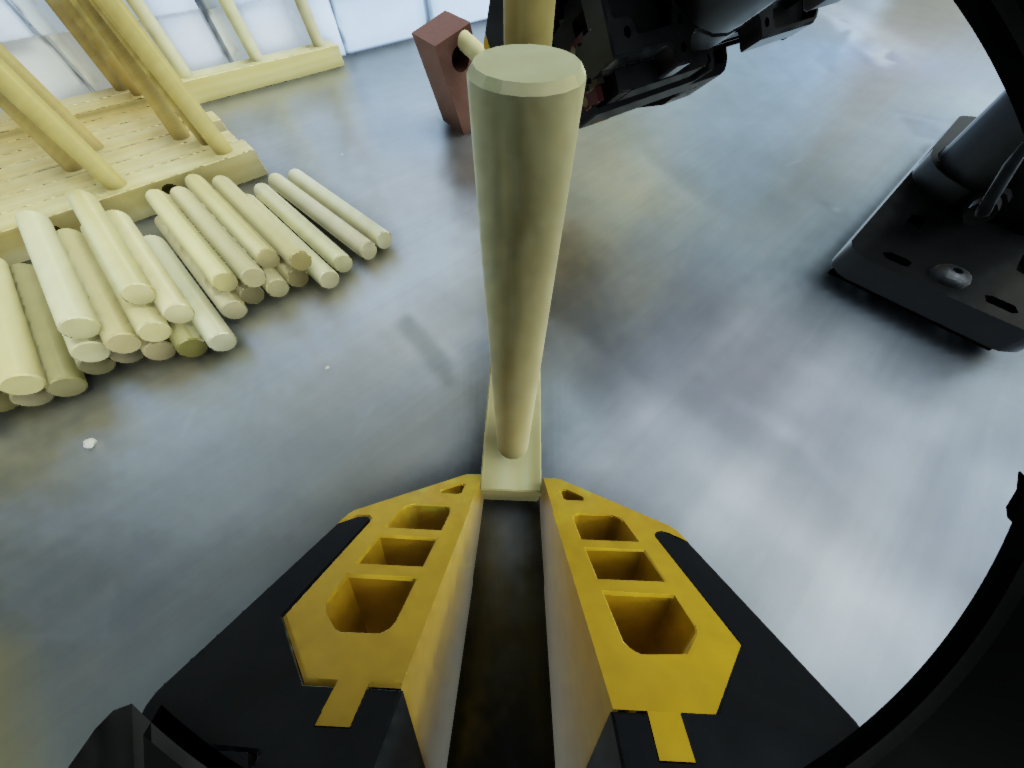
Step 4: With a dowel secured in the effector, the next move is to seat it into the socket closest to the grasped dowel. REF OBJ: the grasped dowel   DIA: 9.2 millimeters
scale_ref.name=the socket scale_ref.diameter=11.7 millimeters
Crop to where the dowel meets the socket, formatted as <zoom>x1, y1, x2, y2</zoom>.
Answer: <zoom>400, 0, 520, 120</zoom>
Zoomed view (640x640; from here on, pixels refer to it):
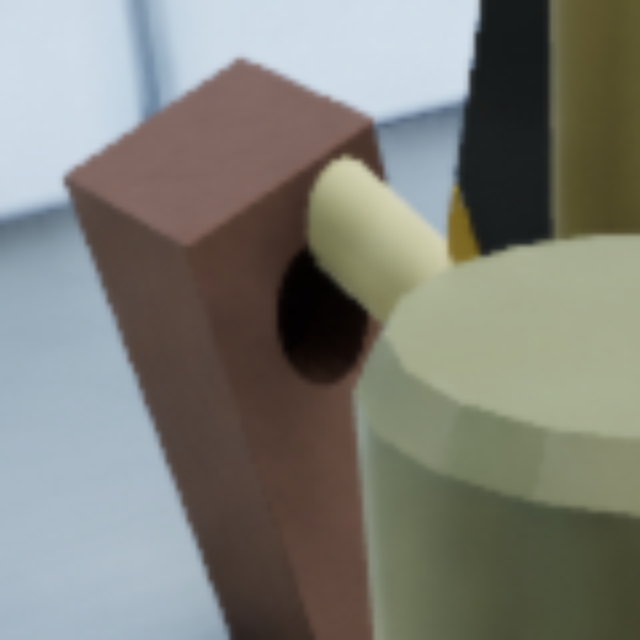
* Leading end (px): [340, 215]
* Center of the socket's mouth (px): [322, 315]
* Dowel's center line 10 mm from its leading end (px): [392, 262]
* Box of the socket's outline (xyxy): [276, 243, 367, 385]
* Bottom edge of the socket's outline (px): [309, 383]
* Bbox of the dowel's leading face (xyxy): [304, 155, 376, 273]
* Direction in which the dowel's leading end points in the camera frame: [-0.58, -0.77, 0.26]
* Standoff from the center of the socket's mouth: 5.1 mm
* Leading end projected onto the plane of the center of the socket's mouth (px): [317, 203]
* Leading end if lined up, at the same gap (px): [346, 329]
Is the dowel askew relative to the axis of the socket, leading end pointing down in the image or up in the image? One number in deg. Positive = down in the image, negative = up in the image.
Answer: -8
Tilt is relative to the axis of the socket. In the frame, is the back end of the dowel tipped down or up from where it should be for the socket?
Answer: down
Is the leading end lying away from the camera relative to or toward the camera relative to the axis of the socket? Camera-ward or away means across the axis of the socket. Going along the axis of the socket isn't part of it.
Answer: Toward
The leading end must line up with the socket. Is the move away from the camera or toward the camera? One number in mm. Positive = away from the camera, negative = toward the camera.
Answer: +3.3
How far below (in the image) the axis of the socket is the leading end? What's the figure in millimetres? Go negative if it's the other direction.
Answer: -8.1
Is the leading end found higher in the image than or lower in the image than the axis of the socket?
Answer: Higher
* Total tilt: 10°
